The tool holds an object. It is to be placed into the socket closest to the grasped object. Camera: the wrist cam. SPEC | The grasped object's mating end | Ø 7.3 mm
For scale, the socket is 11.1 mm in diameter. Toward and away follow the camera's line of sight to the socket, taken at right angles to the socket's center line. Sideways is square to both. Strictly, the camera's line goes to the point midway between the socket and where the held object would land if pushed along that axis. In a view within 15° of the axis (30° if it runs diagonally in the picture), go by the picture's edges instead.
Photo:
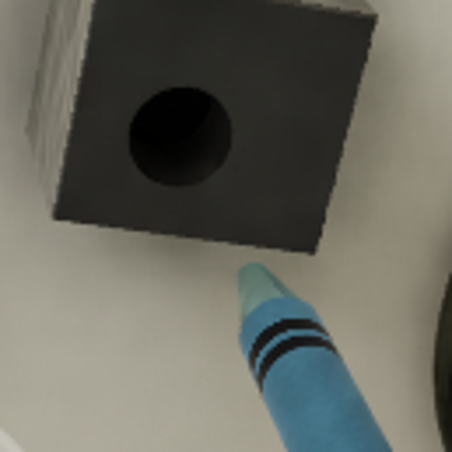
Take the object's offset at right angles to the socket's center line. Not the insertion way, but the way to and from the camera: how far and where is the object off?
7 mm too far from the camera

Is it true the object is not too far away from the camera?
No

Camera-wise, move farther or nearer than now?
Nearer
